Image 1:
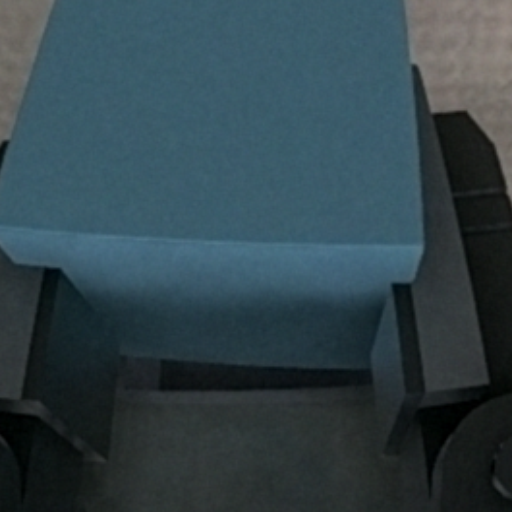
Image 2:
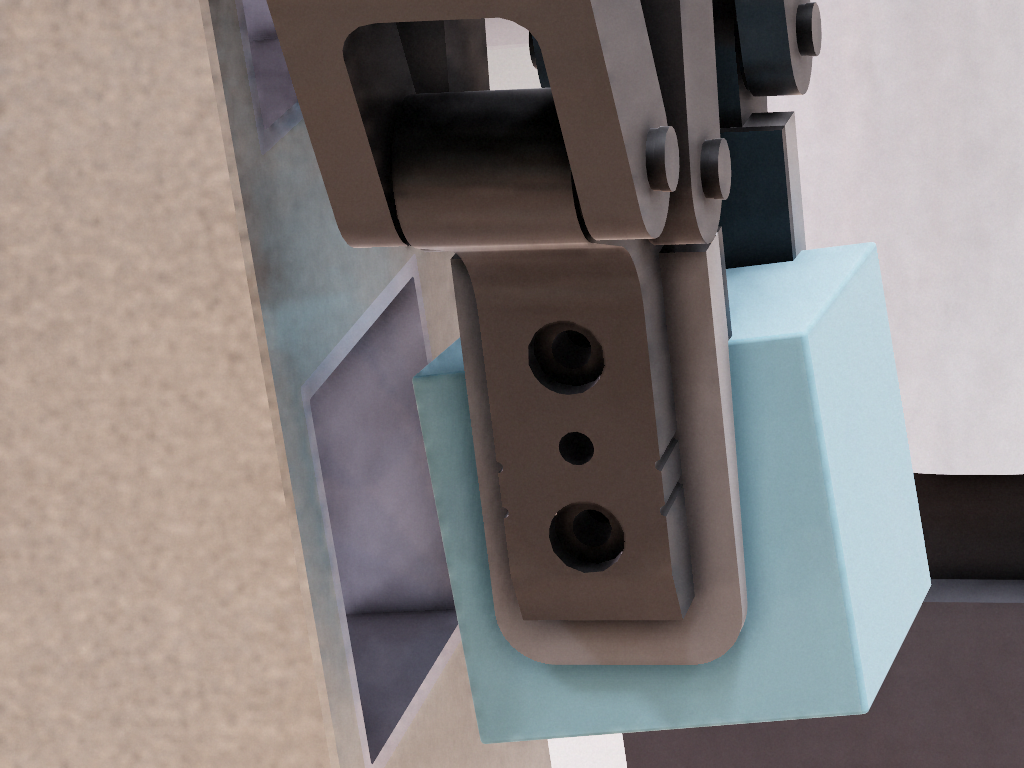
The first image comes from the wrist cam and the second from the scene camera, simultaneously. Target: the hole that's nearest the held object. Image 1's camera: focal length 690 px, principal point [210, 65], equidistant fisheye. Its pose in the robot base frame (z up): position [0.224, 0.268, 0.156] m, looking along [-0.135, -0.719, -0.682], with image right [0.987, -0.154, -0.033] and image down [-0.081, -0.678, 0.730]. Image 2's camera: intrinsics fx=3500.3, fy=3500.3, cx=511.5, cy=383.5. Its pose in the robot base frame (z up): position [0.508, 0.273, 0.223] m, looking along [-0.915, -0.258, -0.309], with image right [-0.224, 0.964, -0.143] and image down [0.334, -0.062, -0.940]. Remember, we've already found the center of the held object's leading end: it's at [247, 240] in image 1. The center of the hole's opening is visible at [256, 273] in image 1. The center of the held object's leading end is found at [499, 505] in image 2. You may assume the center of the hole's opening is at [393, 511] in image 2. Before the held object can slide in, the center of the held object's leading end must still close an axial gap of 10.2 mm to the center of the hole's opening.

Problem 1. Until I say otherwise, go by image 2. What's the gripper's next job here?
Swing the held object's back end 2.5° down in the image and 2.6° away from the camera, pivoting on its leading end. Turn it 4.4° counterclockwise, as seen from its back end. Then guide it straight in.
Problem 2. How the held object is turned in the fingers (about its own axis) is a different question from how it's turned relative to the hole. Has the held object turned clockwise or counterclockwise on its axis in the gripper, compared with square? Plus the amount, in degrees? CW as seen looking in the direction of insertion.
Clockwise, 5.3°
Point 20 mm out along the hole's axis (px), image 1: [240, 201]
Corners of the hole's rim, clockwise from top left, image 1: [144, 179], [372, 165], [394, 383], [121, 390]
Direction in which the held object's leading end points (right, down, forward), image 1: [0.13, 0.64, 0.76]
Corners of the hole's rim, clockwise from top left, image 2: [414, 274], [467, 609], [371, 766], [309, 399]
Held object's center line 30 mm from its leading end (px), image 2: [814, 473]
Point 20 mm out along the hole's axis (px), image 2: [601, 500]
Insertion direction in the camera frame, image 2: [-0.96, 0.06, 0.26]
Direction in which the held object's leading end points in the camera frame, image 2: [-0.95, 0.11, 0.30]
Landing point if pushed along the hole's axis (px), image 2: [394, 511]
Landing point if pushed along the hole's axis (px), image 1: [255, 273]
